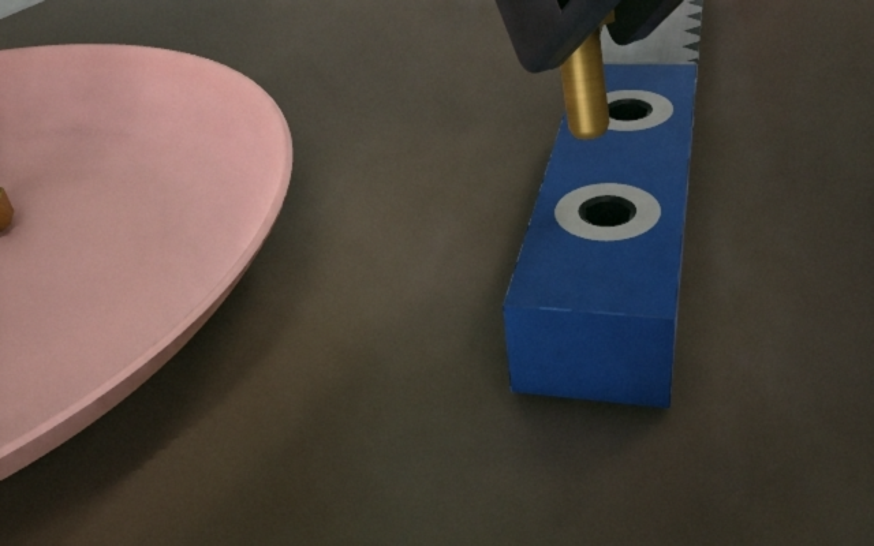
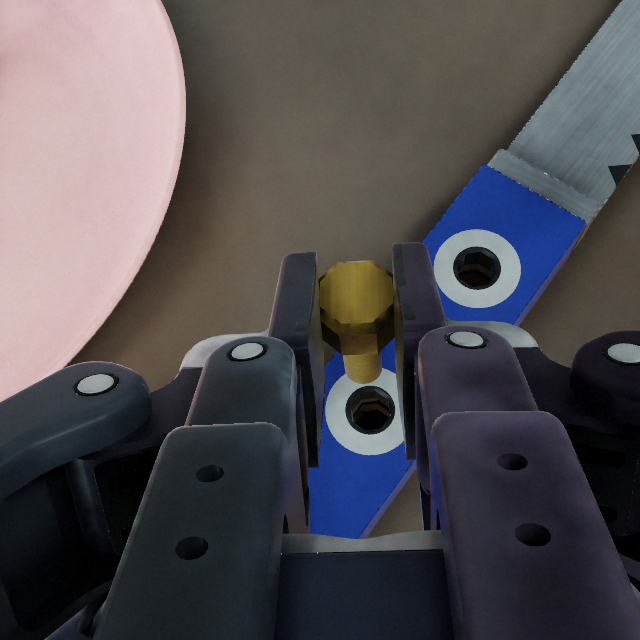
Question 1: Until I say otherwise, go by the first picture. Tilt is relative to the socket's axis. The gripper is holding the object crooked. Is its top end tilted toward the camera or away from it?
away
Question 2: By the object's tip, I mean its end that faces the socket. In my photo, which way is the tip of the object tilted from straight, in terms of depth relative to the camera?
Toward the camera
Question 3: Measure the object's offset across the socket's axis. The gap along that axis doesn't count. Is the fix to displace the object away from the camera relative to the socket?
No
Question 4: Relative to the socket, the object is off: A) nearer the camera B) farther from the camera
B
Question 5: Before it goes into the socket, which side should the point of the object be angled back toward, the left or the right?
It should be angled back toward the left.
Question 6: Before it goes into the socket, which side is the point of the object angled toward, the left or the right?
It's angled toward the right.
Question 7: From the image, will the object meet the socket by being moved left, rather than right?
No
